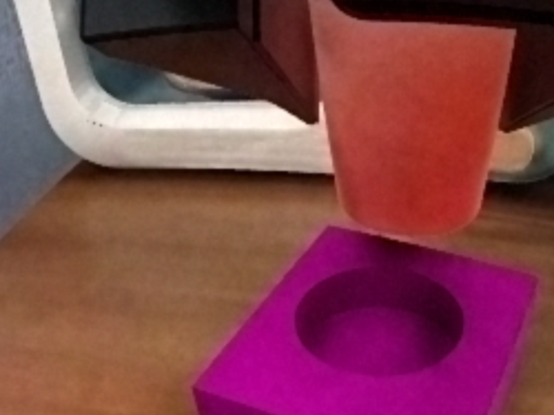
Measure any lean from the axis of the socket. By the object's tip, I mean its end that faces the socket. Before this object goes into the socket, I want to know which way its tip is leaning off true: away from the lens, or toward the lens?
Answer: Toward the lens

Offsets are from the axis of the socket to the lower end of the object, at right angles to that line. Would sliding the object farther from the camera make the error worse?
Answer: Yes

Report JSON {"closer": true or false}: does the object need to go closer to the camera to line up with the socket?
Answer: {"closer": true}

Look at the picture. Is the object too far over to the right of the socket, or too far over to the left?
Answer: right
